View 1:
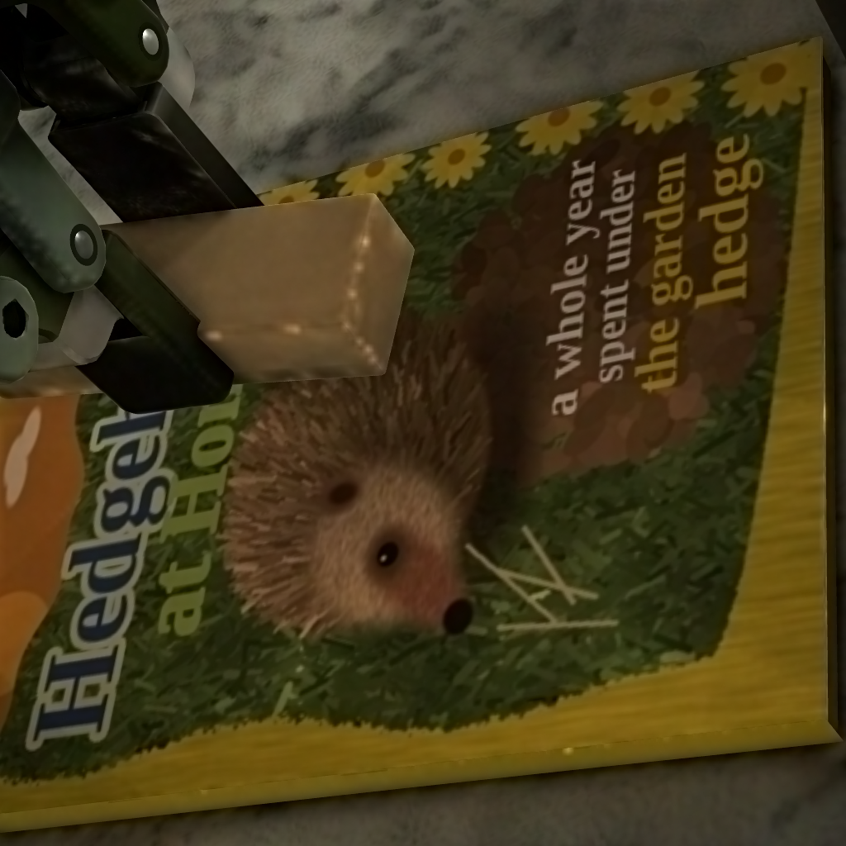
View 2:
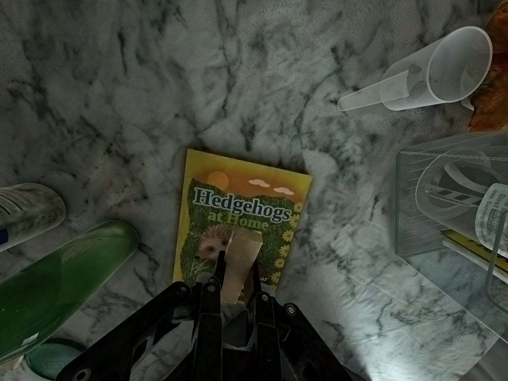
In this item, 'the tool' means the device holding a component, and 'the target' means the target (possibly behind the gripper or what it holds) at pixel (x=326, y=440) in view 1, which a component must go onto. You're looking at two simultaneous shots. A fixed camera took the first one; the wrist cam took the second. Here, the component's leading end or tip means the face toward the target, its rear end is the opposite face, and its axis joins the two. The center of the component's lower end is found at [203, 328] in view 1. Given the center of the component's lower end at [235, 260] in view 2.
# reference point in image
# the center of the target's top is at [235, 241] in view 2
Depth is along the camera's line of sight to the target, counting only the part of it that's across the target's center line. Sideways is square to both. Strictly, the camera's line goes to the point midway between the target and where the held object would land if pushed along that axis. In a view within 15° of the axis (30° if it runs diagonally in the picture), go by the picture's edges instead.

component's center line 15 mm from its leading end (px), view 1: [157, 275]
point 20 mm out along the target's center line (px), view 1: [266, 382]
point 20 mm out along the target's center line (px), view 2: [234, 252]
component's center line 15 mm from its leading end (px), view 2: [234, 272]
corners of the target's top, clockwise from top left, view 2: [187, 148], [313, 175], [269, 307], [170, 295]
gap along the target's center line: 35.6 mm
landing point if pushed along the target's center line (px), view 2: [237, 239]
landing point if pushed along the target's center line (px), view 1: [313, 436]
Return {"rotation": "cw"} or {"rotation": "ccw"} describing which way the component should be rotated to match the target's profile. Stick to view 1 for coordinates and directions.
{"rotation": "ccw"}
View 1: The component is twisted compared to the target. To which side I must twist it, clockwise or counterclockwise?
Counterclockwise
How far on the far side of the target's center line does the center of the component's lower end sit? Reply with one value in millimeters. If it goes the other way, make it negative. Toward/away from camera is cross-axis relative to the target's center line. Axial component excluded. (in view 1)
3.2
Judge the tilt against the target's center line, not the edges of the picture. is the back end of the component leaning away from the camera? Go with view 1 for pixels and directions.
no
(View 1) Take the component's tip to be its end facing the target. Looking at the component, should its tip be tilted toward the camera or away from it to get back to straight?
toward
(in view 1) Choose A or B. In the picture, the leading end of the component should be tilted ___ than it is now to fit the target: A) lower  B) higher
B
